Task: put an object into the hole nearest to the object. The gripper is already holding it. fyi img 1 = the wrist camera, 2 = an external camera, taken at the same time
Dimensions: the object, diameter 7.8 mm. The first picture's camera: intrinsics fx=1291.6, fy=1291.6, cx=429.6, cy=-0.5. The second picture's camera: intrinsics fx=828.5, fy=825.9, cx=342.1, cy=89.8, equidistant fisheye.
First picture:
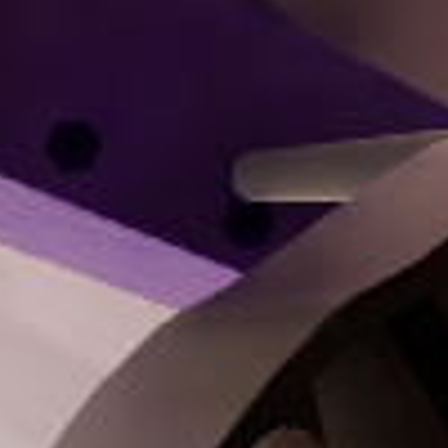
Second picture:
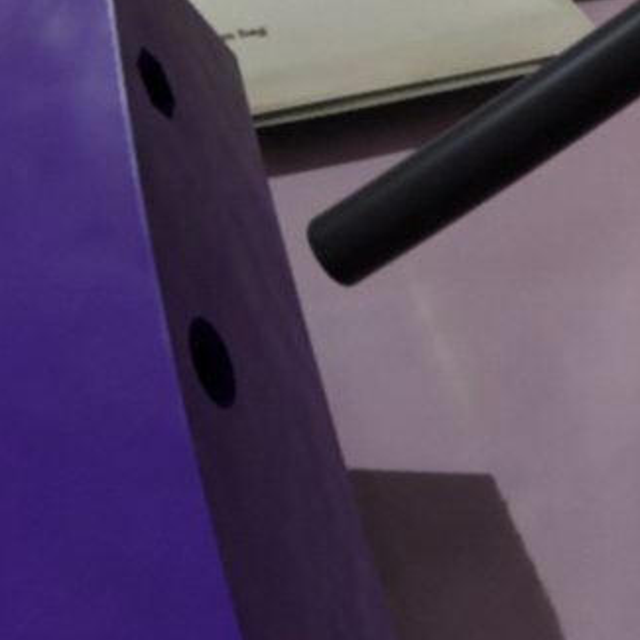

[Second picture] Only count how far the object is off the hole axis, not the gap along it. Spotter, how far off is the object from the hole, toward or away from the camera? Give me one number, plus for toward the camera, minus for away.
-5.9 mm
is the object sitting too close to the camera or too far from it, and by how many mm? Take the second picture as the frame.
too far from the camera, 5.9 mm
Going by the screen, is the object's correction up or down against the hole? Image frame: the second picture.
The correction is down on the screen.
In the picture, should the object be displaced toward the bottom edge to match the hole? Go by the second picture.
Yes
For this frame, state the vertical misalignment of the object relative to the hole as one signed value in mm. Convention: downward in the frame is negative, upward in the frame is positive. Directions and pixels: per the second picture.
+6.3 mm
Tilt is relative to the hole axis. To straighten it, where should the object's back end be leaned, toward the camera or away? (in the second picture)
It should be leaned away from the camera.
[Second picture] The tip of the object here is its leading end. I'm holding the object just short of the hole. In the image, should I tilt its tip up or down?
Up
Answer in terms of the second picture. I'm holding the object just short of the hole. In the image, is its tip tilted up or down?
Down
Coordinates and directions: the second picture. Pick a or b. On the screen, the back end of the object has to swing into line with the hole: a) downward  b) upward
a
